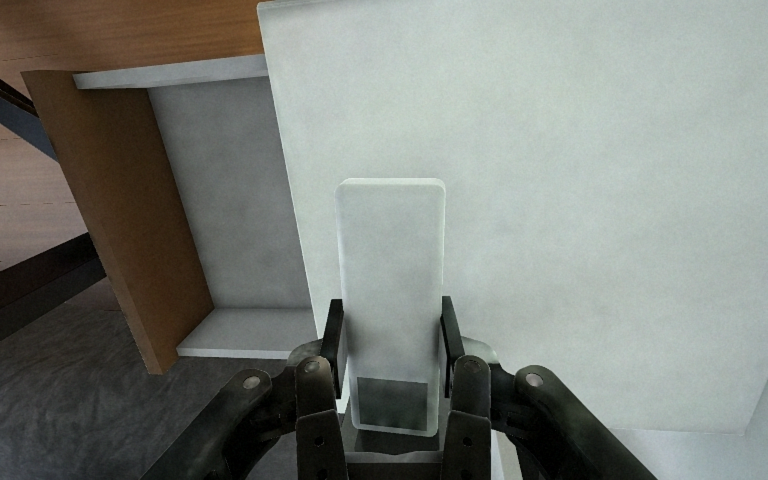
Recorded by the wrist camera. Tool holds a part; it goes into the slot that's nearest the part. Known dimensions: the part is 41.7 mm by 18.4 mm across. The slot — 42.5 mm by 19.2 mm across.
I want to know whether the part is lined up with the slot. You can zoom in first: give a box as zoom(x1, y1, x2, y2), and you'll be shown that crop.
zoom(150, 70, 560, 480)
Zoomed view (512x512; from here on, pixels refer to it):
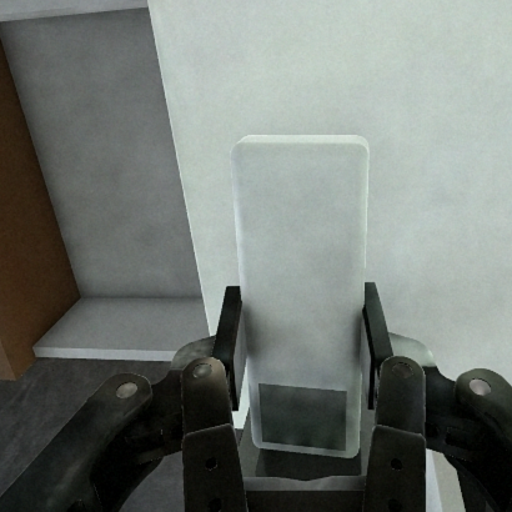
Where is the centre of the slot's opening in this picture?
[308, 461]
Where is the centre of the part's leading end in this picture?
[306, 438]
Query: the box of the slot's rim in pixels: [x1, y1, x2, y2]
[252, 439, 361, 486]
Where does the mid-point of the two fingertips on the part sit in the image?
[301, 303]
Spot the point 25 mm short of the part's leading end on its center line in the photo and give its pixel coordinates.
[305, 388]
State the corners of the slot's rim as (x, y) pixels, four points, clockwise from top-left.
[262, 439], [361, 443], [361, 486], [252, 480]
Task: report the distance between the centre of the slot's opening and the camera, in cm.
21.0 cm
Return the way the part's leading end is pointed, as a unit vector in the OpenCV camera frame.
[0.03, 0.93, 0.36]
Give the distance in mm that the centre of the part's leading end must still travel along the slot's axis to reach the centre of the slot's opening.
11 mm
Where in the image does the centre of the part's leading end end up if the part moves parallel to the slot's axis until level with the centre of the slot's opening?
[309, 457]
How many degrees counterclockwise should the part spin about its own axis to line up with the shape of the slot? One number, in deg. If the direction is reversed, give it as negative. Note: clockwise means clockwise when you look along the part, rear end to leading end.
1
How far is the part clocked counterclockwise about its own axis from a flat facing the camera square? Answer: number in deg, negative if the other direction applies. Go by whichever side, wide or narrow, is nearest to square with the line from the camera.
-8
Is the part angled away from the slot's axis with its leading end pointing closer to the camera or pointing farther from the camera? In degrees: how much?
1 degree closer
